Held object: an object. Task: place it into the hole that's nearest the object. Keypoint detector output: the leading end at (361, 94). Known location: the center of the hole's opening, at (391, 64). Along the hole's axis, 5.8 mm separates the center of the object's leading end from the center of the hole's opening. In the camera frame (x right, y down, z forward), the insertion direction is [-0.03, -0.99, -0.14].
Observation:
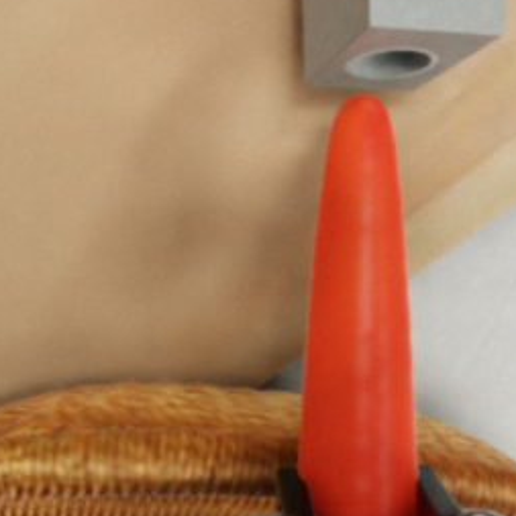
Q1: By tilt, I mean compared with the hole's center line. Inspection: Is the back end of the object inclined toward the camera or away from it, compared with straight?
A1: The back end is inclined 7.1° away from the camera.
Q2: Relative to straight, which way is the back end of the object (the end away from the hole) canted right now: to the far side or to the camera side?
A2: Far side
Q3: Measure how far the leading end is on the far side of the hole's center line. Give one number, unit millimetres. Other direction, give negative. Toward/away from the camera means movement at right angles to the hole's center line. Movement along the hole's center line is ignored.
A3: 2.5
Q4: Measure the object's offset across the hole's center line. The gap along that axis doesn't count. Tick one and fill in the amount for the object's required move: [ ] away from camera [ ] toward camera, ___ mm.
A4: Toward camera, 2.5 mm
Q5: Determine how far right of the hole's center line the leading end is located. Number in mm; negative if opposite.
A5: -7.3
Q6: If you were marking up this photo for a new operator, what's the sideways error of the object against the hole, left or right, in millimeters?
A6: Left, 7.3 mm
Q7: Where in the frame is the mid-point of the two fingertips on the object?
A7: (353, 498)
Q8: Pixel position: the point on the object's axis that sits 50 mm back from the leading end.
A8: (363, 292)
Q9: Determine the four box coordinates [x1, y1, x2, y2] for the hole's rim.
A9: [352, 50, 431, 76]
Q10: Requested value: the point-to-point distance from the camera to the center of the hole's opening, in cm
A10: 19.1 cm
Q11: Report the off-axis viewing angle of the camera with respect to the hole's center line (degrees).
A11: 72.9°
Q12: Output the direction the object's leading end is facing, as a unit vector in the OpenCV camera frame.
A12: [-0.05, -0.96, -0.26]
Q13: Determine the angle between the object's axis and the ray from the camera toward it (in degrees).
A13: 82.0°
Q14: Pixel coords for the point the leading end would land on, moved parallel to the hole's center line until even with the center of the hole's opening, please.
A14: (361, 70)
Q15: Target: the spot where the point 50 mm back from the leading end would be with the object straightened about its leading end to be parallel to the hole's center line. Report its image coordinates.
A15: (363, 293)
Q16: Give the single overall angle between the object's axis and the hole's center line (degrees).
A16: 7.1°
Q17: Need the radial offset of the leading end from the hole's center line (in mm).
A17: 7.7 mm
